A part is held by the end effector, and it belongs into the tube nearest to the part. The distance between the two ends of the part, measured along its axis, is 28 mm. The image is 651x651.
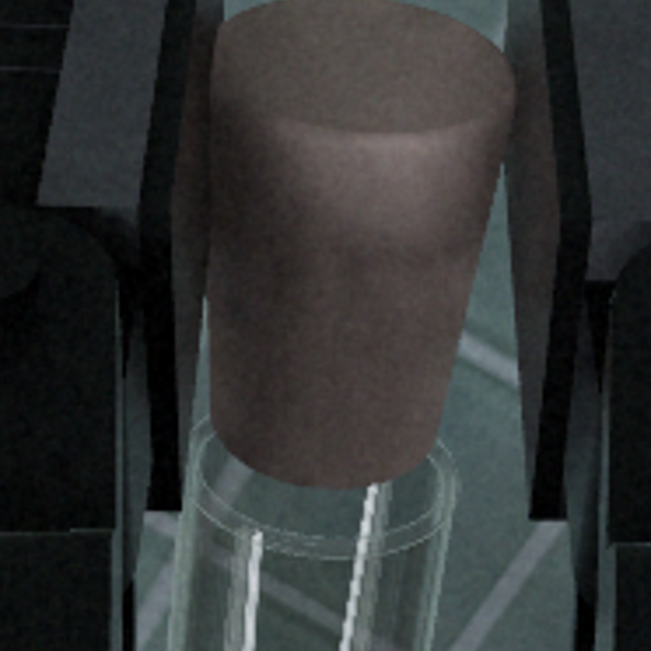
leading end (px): x=323, y=425
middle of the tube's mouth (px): x=321, y=464
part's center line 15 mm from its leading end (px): x=343, y=235
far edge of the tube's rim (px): x=329, y=400
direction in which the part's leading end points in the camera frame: [-0.11, 0.82, 0.57]
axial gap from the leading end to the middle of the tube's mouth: 4 mm
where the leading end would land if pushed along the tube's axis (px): x=316, y=477
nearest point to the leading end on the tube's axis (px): x=327, y=412
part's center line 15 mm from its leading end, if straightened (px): x=347, y=230

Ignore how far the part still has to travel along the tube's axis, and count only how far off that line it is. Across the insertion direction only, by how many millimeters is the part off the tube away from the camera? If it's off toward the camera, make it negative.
-2 mm

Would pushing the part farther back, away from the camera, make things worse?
No
